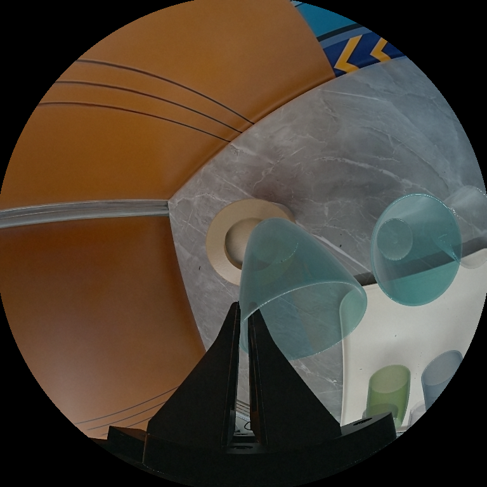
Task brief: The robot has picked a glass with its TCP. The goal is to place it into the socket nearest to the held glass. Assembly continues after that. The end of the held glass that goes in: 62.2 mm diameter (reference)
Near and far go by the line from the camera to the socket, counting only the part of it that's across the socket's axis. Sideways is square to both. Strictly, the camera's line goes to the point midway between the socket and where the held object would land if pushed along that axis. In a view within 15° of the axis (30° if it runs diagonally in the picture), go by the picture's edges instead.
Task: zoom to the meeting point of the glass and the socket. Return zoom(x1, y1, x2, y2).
zoom(130, 170, 350, 390)
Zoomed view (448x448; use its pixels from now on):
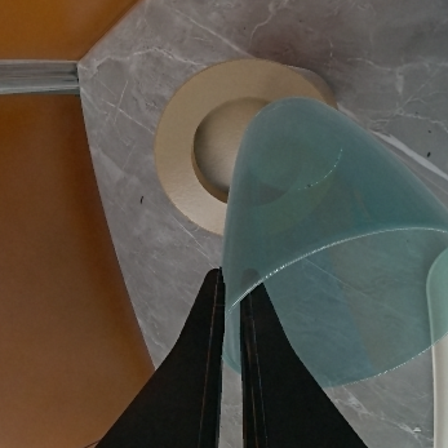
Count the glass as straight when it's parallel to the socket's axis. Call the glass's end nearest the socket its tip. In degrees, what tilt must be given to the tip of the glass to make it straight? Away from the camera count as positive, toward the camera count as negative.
+12°
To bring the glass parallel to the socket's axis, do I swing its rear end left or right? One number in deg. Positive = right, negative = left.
6
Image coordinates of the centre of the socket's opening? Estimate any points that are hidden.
(248, 154)
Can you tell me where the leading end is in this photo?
(293, 145)
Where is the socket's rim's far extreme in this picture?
(273, 201)
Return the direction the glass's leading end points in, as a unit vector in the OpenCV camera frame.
[-0.02, -0.46, 0.89]
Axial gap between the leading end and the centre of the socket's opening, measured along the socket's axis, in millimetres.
Unclear from this far: roughly 0 to 19 mm. A closer look would settle it.
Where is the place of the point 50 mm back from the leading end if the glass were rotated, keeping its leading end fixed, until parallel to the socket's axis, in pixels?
(317, 174)
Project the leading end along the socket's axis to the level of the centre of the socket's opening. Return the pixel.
(290, 141)
